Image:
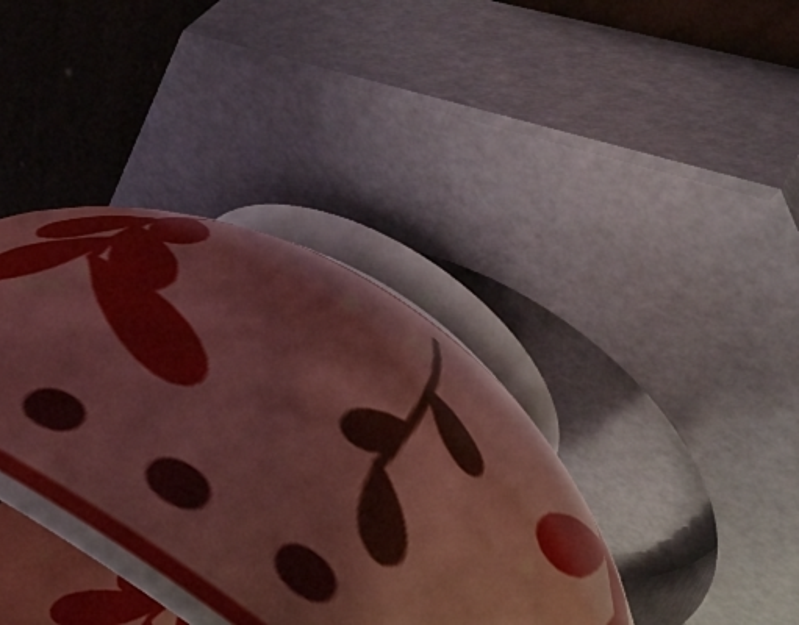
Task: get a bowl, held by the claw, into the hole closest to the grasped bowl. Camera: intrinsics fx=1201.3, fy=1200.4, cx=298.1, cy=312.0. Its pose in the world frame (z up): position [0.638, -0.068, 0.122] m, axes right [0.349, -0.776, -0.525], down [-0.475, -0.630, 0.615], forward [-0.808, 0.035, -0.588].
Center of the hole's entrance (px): (442, 465)
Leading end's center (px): (365, 362)
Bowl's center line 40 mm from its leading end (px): (196, 606)
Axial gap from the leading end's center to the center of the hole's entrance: 4.7 mm
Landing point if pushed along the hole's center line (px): (382, 340)
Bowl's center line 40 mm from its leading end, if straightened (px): (192, 586)
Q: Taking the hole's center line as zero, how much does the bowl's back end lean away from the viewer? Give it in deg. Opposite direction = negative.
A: 7
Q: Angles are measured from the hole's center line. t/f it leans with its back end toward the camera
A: false
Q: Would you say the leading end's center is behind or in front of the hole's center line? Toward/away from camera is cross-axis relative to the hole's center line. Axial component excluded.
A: In front
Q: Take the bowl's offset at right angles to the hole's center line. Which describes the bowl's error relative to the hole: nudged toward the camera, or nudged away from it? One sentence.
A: It's nudged toward the camera.
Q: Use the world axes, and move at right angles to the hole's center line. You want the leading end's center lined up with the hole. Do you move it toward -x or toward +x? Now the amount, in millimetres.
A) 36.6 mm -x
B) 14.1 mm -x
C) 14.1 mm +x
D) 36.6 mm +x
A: B
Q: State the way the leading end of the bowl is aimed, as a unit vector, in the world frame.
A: [0.11, 0.05, -0.99]
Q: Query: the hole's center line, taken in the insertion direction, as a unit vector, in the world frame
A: [0.00, 0.00, -1.00]
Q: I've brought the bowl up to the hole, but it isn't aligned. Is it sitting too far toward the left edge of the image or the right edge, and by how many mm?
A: The left edge, 16.8 mm
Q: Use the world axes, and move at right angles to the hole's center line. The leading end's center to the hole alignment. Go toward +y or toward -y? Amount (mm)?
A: -y, 18.5 mm
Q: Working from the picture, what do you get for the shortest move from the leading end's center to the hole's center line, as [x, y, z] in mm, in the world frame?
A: [-14.1, -18.5, 0.0]
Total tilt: 7°
